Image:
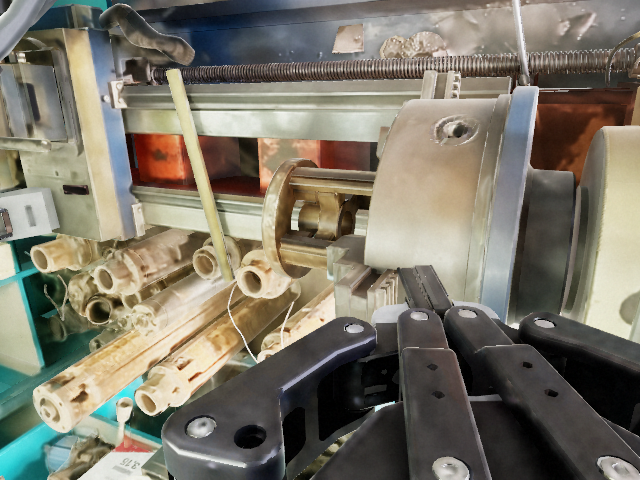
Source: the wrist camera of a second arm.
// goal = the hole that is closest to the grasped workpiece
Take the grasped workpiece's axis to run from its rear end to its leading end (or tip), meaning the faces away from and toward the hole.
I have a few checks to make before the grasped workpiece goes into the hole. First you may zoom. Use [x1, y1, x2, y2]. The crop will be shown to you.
[0, 170, 100, 270]
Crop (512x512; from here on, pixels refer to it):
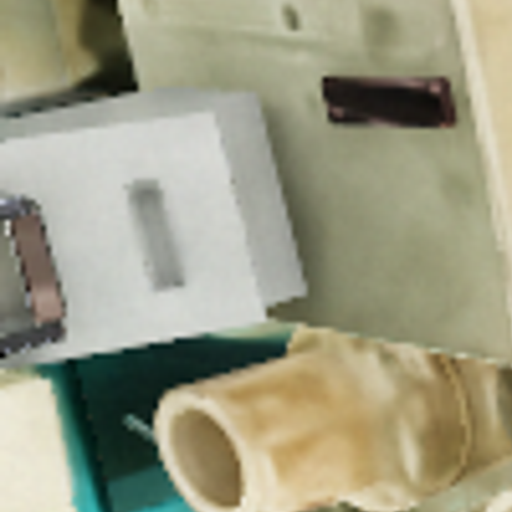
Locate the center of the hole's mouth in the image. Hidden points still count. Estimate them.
[33, 255]
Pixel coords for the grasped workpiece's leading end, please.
[35, 262]
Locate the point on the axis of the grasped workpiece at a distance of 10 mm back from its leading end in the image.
[36, 267]
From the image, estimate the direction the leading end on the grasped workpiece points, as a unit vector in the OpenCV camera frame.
[-0.58, -0.20, 0.79]
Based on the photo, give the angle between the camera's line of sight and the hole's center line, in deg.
11
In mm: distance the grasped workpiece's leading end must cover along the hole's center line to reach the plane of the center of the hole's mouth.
Hard to tell when looking along the axis: roughly 0 to 86 mm. A side view would settle it.
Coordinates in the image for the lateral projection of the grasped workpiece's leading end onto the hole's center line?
[33, 261]
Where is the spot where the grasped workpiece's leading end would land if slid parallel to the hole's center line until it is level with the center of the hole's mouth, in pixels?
[35, 256]
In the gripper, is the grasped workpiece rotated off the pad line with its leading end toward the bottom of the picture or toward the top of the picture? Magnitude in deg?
Hard to tell from this view: probably between 7° up and 22° down. I'd look again from closer, or from another side.
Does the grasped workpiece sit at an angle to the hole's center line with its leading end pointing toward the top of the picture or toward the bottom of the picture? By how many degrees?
Unclear from this view: somewhere between 10° up and 20° down. A closer look or another angle would help.
